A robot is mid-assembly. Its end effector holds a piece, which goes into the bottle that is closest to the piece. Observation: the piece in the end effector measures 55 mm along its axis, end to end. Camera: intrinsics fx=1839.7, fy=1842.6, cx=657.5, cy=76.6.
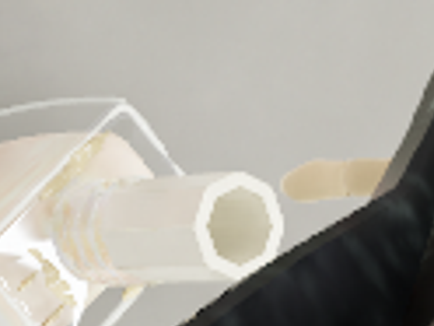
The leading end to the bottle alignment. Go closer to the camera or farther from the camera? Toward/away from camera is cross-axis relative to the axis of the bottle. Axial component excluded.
Farther

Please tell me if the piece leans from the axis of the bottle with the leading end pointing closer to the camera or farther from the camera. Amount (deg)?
Farther, 2°

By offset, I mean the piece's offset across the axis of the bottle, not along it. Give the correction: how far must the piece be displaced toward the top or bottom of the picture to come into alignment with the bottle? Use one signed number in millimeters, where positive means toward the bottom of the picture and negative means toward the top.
+3.9 mm

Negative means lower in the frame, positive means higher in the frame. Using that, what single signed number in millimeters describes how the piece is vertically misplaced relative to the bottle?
+3.9 mm

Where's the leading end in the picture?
[289, 182]

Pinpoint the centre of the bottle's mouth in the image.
[239, 225]

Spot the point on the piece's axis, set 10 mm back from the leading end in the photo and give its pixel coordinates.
[355, 177]

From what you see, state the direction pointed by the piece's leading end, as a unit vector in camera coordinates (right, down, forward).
[-0.73, 0.08, 0.68]

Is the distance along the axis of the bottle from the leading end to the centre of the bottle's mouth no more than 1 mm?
No

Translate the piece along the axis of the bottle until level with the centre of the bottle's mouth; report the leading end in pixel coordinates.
[172, 190]

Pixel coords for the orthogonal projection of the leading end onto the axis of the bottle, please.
[357, 220]

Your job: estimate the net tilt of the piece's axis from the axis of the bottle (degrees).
2°
